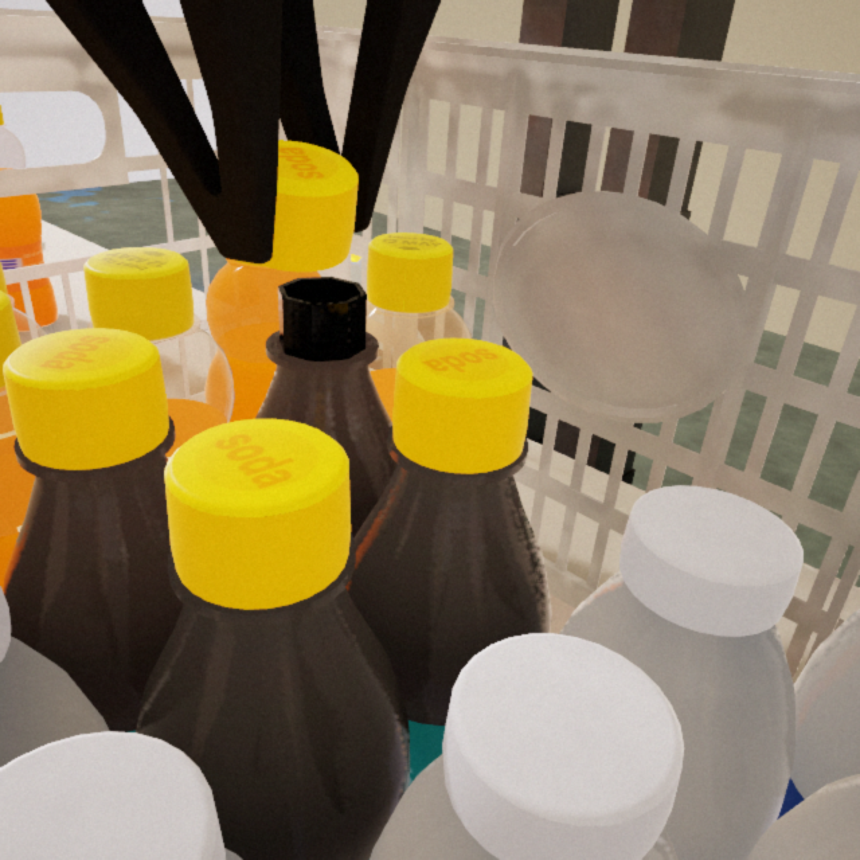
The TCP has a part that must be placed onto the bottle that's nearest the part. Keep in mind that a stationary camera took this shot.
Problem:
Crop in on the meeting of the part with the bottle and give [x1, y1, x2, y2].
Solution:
[130, 110, 400, 380]
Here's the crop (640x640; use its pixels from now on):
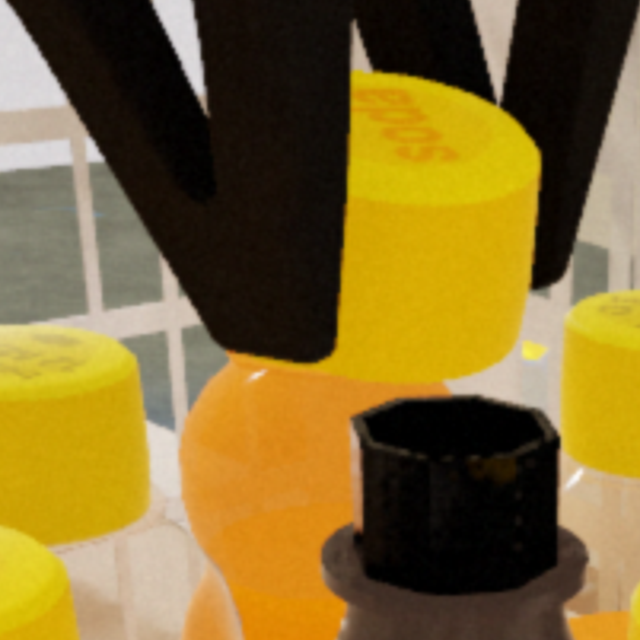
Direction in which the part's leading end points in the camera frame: [-0.18, 0.75, 0.64]
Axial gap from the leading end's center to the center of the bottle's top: 15.2 mm
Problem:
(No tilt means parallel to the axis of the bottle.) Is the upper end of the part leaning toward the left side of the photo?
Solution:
No
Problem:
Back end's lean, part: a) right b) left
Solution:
a
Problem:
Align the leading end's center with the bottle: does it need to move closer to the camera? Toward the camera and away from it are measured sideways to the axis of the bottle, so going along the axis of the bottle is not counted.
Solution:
No
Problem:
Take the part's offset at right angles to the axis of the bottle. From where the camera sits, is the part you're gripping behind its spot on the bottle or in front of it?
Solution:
In front
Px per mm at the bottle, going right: 9.3
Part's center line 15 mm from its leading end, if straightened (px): (376, 154)
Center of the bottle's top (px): (453, 426)
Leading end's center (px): (380, 312)
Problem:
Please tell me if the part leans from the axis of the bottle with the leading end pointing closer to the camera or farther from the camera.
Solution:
Farther
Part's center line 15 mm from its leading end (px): (390, 166)
